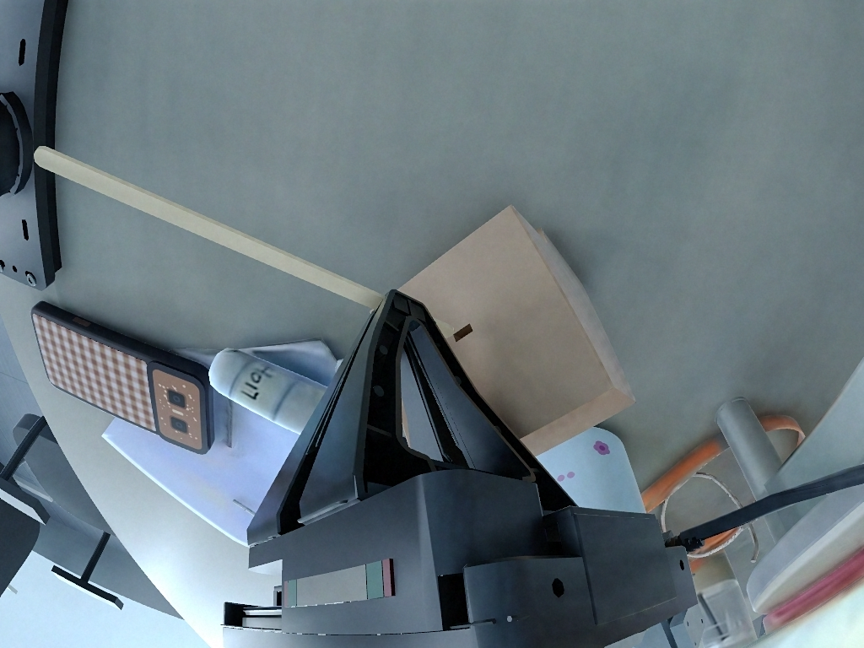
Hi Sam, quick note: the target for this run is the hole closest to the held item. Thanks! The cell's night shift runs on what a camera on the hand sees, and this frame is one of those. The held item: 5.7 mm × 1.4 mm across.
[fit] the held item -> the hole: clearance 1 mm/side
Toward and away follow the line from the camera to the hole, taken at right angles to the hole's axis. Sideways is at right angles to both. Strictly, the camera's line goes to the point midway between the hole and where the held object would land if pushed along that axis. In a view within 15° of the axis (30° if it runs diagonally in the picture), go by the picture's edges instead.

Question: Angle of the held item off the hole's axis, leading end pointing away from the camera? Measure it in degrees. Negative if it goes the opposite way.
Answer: -15
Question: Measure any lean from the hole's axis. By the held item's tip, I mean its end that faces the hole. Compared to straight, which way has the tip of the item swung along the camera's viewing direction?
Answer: Toward the camera
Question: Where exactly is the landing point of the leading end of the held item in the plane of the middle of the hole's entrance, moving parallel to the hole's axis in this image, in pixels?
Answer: [460, 338]
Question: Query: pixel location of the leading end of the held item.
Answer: [451, 334]
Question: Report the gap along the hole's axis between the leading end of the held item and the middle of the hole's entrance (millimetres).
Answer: 6
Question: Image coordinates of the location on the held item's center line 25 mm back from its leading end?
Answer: [393, 308]
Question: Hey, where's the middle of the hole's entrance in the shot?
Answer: [462, 332]
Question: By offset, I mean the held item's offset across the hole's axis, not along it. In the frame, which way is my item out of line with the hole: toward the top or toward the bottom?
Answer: bottom
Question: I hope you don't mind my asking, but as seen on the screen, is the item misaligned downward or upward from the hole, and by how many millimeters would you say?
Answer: Downward, 2 mm
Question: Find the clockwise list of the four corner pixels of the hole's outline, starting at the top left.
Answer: [453, 334], [469, 323], [473, 331], [456, 342]
